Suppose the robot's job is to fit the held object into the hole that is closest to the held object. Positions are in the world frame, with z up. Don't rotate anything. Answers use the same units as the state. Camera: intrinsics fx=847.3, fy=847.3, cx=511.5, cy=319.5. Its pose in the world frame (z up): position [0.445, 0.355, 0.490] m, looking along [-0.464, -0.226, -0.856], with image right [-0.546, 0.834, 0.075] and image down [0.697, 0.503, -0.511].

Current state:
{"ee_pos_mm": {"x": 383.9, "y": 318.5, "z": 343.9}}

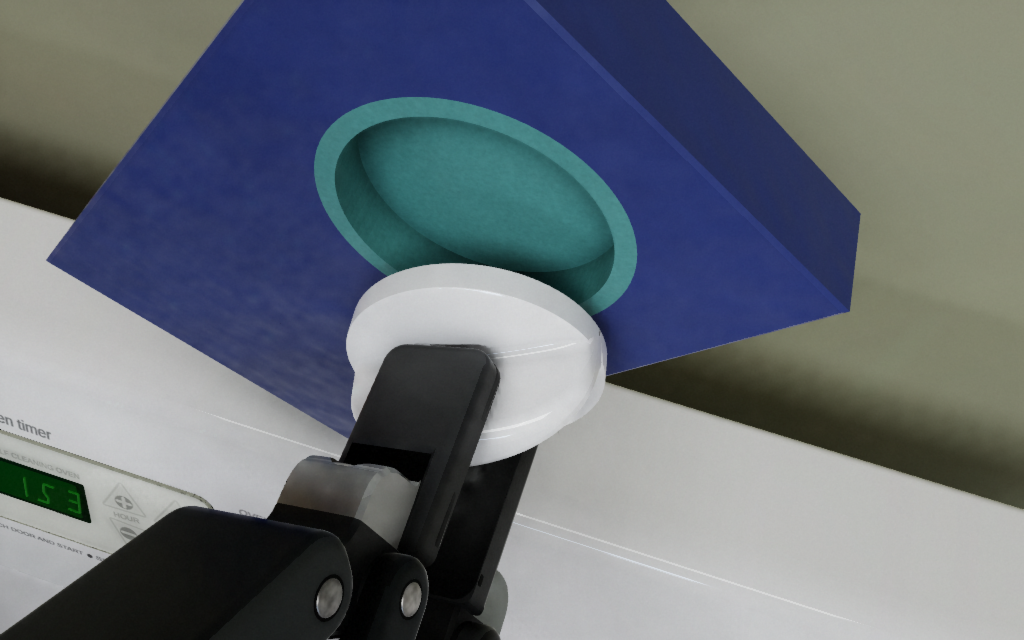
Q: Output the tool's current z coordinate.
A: 343.9 mm
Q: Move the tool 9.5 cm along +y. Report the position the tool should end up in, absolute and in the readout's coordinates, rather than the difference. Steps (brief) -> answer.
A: Now at {"x": 383.9, "y": 318.5, "z": 343.9}
Move by {"x": 0.0, "y": 95.0, "z": 0.0}
x: 383.9 + 0.0 = 383.9
y: 318.5 + 95.0 = 413.5
z: 343.9 + 0.0 = 343.9
Final answer: {"x": 383.9, "y": 413.5, "z": 343.9}
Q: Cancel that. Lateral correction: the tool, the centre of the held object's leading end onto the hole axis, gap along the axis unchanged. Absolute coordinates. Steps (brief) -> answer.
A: Now at {"x": 383.9, "y": 318.5, "z": 343.9}
Move by {"x": 1.5, "y": -5.3, "z": 25.2}
x: 383.9 + 1.5 = 385.4
y: 318.5 - 5.3 = 313.2
z: 343.9 + 25.2 = 369.1
Final answer: {"x": 385.4, "y": 313.2, "z": 369.1}
